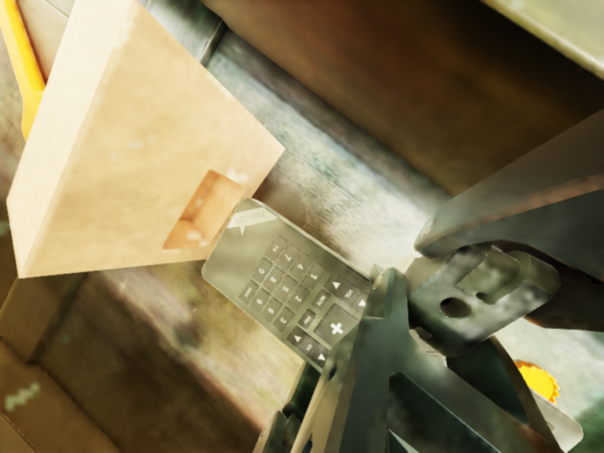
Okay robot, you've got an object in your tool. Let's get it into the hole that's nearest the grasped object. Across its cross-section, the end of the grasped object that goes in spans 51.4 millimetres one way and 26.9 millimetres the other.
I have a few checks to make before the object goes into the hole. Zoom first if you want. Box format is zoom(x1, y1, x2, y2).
zoom(80, 70, 400, 390)
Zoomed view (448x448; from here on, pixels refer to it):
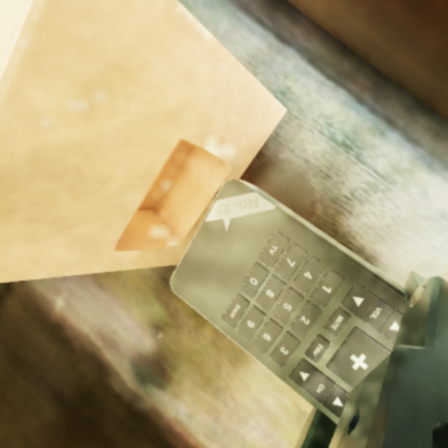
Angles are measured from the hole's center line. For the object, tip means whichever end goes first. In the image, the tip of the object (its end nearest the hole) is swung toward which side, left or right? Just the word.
left
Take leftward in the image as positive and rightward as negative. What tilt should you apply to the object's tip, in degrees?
-12°
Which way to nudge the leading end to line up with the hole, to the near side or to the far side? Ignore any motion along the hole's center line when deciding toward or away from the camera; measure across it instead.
near side
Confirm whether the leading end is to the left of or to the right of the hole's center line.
right
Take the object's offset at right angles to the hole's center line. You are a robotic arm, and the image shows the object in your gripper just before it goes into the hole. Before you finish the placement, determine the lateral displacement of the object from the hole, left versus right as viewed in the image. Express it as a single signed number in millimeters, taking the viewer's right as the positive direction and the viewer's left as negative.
+5 mm
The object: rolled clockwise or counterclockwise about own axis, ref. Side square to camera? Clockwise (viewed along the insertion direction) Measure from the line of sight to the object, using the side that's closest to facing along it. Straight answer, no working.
counterclockwise
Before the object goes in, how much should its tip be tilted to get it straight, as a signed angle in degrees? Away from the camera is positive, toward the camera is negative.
+7°
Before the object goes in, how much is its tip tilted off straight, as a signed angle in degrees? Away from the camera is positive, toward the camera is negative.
-7°
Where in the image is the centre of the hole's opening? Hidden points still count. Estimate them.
(178, 203)
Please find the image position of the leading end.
(215, 229)
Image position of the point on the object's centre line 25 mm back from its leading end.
(261, 263)
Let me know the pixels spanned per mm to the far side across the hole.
1.7
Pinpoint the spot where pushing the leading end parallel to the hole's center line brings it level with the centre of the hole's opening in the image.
(194, 203)
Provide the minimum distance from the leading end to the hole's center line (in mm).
7 mm
